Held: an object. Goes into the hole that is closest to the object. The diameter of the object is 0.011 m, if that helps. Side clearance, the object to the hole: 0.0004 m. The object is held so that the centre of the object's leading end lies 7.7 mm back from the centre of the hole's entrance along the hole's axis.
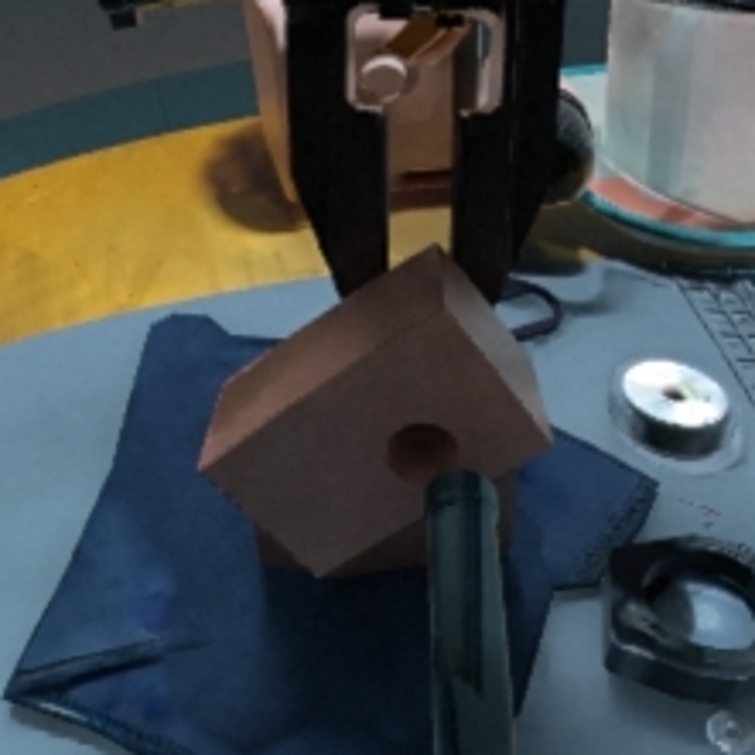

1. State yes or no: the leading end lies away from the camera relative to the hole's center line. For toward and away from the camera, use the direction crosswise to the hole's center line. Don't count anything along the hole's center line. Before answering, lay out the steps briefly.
Leading end at [459, 491], hole at [422, 453]
Gap along the axis ≈ 7.7 mm
Pushed straight in, it lands at [457, 467]
Its miss has a component of 15.4 px away from the camera
Scale that way ≈ 5.13 px/mm
Offset = 15.4 / 5.13 = 3.0 mm
Answer: Yes
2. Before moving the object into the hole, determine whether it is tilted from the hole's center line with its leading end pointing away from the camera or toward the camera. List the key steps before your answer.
If it were straight, the object would be seen about 32° from end-on
It's seen about 40° from end-on
Its rear end leans 40 - 32 = 8° away from the camera, so its leading end points toward the camera
Answer: Toward
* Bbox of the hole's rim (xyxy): [383, 422, 461, 484]
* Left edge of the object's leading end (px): [422, 493]
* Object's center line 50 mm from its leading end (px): [474, 747]
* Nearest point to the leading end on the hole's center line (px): [423, 477]
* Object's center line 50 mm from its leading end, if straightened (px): [477, 712]
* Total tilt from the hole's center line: 8°
